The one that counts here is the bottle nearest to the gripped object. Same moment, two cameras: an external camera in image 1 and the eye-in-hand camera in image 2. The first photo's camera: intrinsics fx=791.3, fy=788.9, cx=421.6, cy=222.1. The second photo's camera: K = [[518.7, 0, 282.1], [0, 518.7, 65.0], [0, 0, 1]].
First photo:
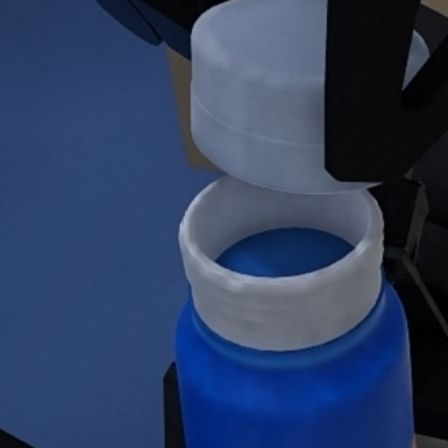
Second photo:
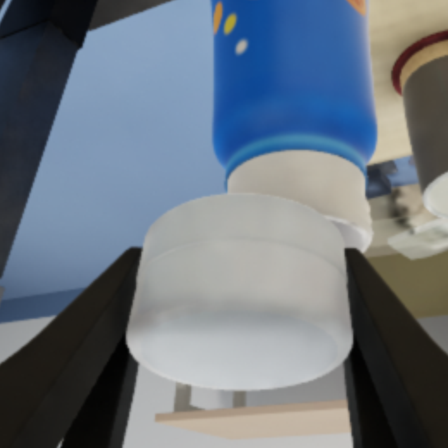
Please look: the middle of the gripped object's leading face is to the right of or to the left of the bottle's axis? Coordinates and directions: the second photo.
Left

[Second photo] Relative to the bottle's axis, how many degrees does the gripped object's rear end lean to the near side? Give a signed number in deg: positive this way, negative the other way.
8

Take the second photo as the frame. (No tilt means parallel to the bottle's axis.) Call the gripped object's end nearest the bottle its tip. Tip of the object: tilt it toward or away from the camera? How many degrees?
Toward, 8°

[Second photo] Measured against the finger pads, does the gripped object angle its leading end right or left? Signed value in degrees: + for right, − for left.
0

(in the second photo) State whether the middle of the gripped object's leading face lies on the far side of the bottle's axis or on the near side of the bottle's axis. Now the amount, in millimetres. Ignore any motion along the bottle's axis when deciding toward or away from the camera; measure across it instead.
12.5 mm to the near side

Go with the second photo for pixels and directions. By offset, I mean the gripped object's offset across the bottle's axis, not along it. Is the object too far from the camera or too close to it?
Too close to the camera, by 12.5 mm.
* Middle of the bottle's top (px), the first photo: (282, 217)
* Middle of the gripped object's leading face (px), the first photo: (306, 135)
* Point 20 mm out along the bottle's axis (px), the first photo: (272, 119)
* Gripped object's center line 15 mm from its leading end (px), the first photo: (312, 60)
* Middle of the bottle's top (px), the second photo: (298, 245)
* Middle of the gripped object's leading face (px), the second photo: (245, 250)
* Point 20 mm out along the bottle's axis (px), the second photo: (301, 339)
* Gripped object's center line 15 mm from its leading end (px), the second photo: (241, 324)
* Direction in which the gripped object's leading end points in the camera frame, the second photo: [-0.01, -0.65, 0.76]
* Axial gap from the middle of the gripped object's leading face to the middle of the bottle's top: 6.0 mm
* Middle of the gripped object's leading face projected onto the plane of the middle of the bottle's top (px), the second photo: (246, 222)
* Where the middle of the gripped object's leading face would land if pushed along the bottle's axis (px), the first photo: (308, 161)

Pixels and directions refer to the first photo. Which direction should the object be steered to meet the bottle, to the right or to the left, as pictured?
It should be steered to the left.

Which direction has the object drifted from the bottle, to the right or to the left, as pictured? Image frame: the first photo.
It has drifted to the right.

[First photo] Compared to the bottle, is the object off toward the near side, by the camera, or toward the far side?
Toward the far side, 16.2 mm.
